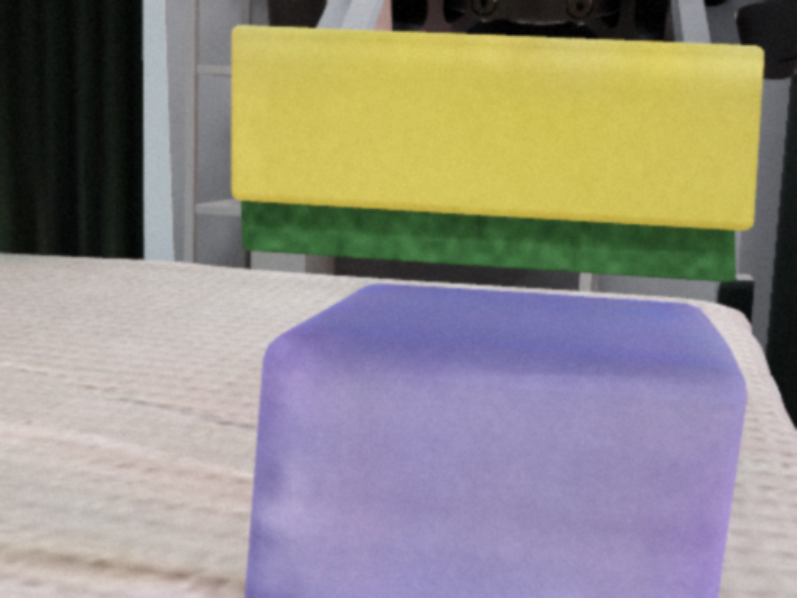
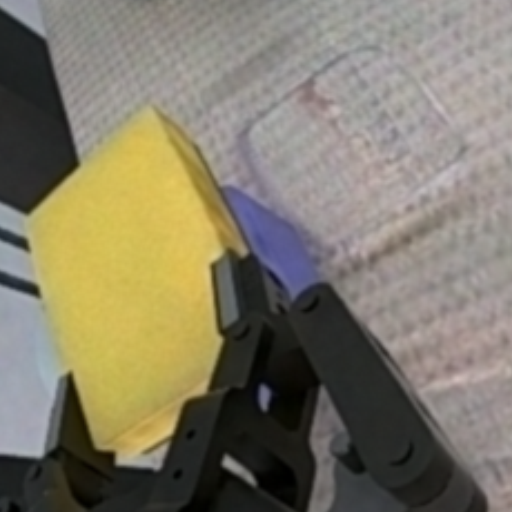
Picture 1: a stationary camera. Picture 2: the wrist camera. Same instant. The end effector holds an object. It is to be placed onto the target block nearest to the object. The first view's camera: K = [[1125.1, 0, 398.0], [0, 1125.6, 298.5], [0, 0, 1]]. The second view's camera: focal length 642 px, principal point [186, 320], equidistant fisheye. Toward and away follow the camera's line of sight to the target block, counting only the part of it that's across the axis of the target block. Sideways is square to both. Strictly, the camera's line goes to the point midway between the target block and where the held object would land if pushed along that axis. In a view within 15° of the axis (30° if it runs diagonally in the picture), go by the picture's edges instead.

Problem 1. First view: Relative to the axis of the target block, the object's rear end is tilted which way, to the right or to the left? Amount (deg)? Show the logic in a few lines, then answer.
Leading end at [502, 226]
20 mm back along its center line: [510, 110]
If it were straight, that would be at [508, 110]
The difference has a component of 1.2 px to the right
At about 5.87 px/mm, that's 1.2 / 5.87 = 0.2 mm
Its rear end leans asin(0.2 / 20) = 1° that way, so its leading end points to the left
=> Right, 1°
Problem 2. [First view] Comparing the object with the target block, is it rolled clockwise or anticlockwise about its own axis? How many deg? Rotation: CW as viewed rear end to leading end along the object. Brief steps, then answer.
Across its leading end, its midline runs from [314, 214] to [700, 239]
Matched to the target block, that would run from [316, 214] to [701, 240]
So it's rolled about 3° anticlockwise
=> Anticlockwise, 3°
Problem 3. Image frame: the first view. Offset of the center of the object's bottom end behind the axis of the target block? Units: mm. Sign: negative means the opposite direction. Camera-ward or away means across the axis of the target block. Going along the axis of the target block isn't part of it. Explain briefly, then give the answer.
The first view: leading end at [502, 226], target block at [518, 316]
The second view: leading end at [171, 290], target block at [183, 296]
Let g be the gap along the axis, d the offset away from the first view's camera, and s the offset to the right in the first view
s ≈ -3.5 mm
In the first view it looks 15.4 mm out along the axis: 0.99 g + 0.17 d = 15.4
In the second view it looks 4.5 mm out along the axis: 0.62 g - 0.65 d + 0.43 s = 4.5
Solving: g = 14.7 mm, d = 4.8 mm
=> 4.8
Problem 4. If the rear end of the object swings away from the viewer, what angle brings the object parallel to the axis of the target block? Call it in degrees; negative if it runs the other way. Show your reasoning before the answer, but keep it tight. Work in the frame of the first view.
If it were straight, the object would be seen about 85° from end-on
It's seen about 83° from end-on
Its rear end leans 85 - 83 = 2° toward the viewer, so its leading end points away from the viewer
=> 2
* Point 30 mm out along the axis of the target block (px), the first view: [528, 139]
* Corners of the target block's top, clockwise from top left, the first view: [264, 336], [368, 278], [710, 300], [745, 374]
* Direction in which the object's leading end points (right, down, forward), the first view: [-0.05, 0.98, 0.18]
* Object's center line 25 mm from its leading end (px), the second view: [126, 269]
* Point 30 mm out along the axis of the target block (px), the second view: [133, 274]
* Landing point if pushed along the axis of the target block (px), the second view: [195, 301]
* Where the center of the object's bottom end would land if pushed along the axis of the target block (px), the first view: [498, 310]
